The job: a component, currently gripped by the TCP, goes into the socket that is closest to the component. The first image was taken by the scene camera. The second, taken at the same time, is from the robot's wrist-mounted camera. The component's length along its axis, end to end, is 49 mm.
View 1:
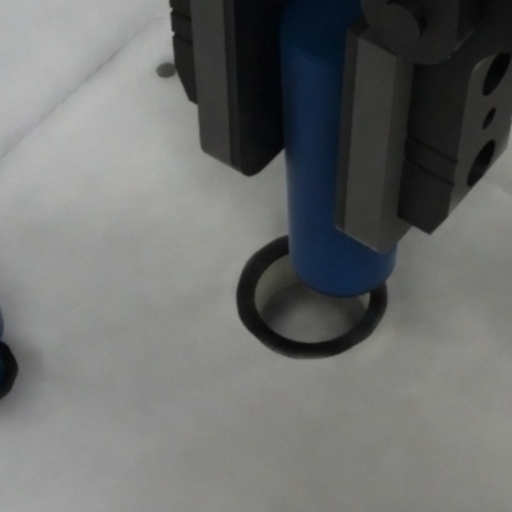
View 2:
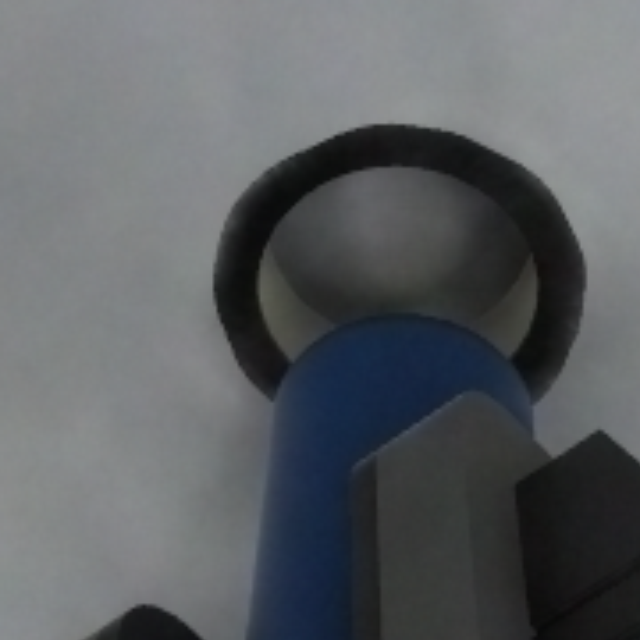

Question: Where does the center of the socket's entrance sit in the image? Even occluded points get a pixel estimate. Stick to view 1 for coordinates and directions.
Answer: (312, 293)
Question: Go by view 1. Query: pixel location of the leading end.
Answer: (343, 255)
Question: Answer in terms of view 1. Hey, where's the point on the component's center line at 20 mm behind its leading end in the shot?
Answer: (343, 169)
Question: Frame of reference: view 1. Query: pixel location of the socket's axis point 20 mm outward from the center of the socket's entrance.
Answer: (309, 212)
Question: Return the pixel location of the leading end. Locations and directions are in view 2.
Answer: (402, 422)
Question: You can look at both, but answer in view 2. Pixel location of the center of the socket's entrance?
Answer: (397, 292)
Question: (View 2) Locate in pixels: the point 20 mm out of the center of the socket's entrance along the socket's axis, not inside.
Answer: (390, 470)
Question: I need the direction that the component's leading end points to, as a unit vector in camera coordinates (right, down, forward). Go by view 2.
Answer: [0.05, -0.48, 0.87]
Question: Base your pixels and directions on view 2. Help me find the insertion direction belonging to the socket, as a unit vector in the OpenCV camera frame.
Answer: [0.05, -0.48, 0.88]
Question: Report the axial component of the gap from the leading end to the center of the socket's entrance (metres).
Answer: 0.007
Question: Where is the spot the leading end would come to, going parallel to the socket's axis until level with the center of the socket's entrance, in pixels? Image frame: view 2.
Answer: (404, 362)
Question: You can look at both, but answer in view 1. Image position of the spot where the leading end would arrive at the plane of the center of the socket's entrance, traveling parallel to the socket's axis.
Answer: (343, 282)
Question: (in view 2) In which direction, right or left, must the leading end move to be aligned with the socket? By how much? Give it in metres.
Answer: 0.001 m left
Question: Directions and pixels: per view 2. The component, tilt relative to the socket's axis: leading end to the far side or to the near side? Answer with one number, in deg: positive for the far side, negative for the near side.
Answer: 0
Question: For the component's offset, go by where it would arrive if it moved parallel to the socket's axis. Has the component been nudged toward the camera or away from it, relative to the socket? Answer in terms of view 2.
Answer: Away from it
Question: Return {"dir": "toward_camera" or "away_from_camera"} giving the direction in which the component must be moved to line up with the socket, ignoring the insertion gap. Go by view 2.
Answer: {"dir": "toward_camera"}
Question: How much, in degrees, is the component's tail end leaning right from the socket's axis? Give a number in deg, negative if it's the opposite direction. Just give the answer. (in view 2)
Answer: 0
